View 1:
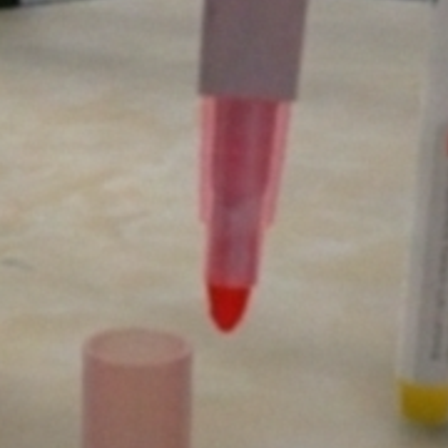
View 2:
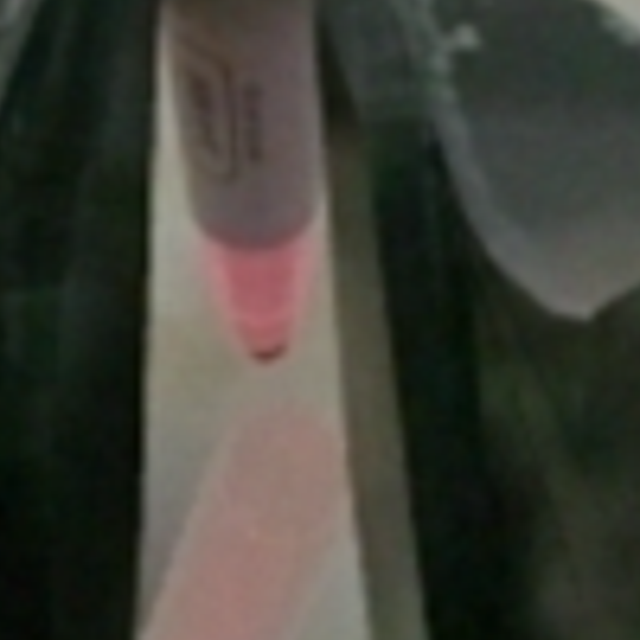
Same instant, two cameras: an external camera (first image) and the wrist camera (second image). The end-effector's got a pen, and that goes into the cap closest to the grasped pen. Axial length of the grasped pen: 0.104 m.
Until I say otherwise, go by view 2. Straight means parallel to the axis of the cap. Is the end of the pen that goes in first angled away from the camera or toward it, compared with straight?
away

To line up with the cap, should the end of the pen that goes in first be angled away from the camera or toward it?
toward

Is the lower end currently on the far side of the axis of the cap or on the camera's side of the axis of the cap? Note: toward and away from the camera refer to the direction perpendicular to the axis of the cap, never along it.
Far side

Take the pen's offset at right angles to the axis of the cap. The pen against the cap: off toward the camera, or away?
away

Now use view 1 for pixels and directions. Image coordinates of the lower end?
(225, 333)

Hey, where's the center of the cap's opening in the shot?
(138, 344)

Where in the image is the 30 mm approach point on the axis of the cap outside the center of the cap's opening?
(142, 81)

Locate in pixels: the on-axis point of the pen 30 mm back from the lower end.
(249, 64)

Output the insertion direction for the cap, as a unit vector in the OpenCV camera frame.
[-0.01, 0.94, 0.35]

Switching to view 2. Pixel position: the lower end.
(265, 353)

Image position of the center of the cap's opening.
(286, 472)

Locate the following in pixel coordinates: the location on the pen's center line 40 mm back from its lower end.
(248, 93)

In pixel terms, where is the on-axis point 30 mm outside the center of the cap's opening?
(360, 294)

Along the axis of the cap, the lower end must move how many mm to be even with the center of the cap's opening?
1.9 mm

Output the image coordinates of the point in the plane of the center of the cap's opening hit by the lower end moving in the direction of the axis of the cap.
(261, 363)

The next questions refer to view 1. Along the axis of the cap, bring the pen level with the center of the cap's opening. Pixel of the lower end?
(224, 348)

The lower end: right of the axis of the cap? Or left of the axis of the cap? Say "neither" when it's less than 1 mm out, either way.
Right

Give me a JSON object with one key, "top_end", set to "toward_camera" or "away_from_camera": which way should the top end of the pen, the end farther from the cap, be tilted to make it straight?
{"top_end": "toward_camera"}

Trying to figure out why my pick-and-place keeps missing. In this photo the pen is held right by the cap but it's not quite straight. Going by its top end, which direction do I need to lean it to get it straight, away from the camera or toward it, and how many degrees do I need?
Toward the camera, 12°
